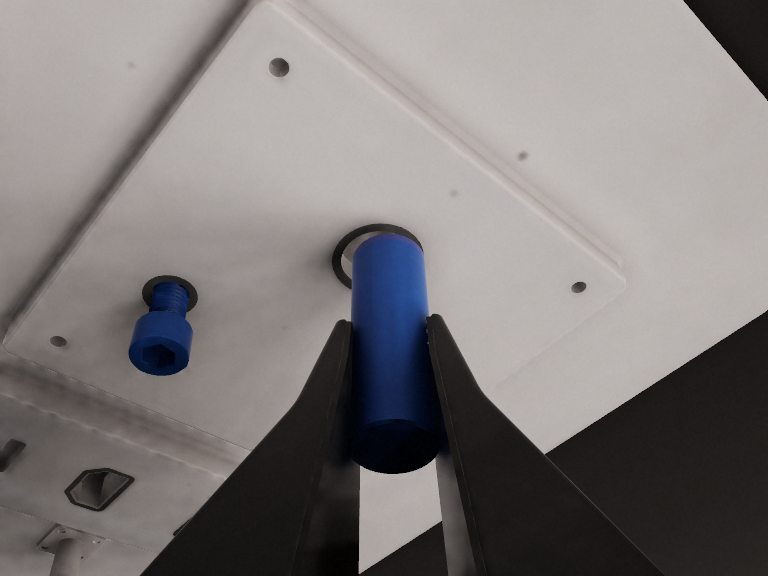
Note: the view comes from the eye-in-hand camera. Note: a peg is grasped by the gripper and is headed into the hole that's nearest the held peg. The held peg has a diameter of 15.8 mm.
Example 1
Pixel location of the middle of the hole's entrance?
(378, 260)

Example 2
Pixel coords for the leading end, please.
(388, 260)

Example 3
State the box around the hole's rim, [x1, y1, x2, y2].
[341, 231, 414, 288]

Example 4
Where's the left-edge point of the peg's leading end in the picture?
(352, 263)

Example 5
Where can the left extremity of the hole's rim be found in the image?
(341, 265)

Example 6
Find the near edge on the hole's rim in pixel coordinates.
(374, 231)

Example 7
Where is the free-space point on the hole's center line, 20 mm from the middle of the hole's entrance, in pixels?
(385, 321)

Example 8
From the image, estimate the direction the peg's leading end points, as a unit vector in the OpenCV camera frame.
[-0.01, -0.68, 0.73]

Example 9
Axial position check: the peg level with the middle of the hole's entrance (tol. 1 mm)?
no

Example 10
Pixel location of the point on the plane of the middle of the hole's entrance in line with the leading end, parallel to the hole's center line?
(385, 243)

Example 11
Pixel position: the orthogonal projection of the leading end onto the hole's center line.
(380, 278)

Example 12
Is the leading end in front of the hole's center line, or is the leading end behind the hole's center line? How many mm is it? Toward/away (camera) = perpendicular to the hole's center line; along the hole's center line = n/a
in front, 4.9 mm

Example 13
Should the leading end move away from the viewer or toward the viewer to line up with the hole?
away

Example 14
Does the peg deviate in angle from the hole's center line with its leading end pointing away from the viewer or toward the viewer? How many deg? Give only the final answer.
toward, 1 degree

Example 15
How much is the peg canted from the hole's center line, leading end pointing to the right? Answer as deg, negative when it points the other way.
4

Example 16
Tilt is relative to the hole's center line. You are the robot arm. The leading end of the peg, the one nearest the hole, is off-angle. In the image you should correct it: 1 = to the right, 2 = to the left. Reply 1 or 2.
2

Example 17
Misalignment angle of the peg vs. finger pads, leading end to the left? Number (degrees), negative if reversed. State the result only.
0
